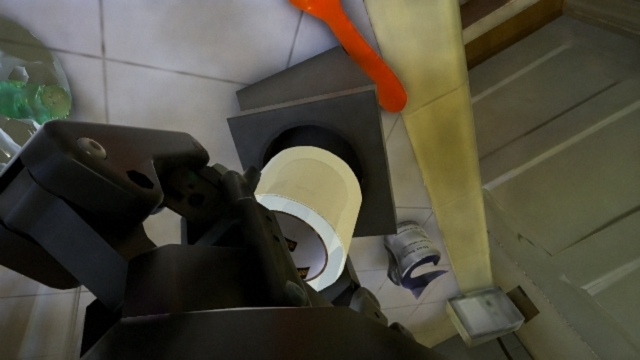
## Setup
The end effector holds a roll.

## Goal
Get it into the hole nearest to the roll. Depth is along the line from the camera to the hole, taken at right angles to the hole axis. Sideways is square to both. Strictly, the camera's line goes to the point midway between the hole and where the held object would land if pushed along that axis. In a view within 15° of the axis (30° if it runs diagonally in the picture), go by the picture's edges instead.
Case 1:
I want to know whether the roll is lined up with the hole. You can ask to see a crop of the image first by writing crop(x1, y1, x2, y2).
crop(170, 50, 400, 280)
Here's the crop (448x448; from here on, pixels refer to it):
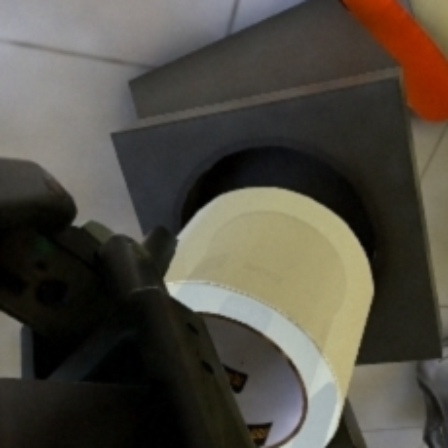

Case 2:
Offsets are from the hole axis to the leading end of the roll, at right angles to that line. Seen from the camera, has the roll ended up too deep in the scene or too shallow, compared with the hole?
Too deep

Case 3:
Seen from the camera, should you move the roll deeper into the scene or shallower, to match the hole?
Shallower

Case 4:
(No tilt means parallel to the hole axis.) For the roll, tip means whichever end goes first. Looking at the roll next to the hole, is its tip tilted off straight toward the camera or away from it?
Its tip is tilted off toward the camera.

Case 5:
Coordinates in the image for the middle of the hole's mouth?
(275, 243)

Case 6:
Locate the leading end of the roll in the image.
(274, 276)

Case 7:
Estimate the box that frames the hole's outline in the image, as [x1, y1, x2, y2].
[180, 146, 374, 329]

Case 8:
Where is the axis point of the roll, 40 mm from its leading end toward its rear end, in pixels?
(229, 365)

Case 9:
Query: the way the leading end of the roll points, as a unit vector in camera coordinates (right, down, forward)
[0.25, -0.51, 0.82]

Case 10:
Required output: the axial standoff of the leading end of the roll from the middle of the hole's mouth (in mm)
7 mm

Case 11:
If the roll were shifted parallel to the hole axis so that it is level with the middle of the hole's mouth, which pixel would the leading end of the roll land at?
(280, 265)
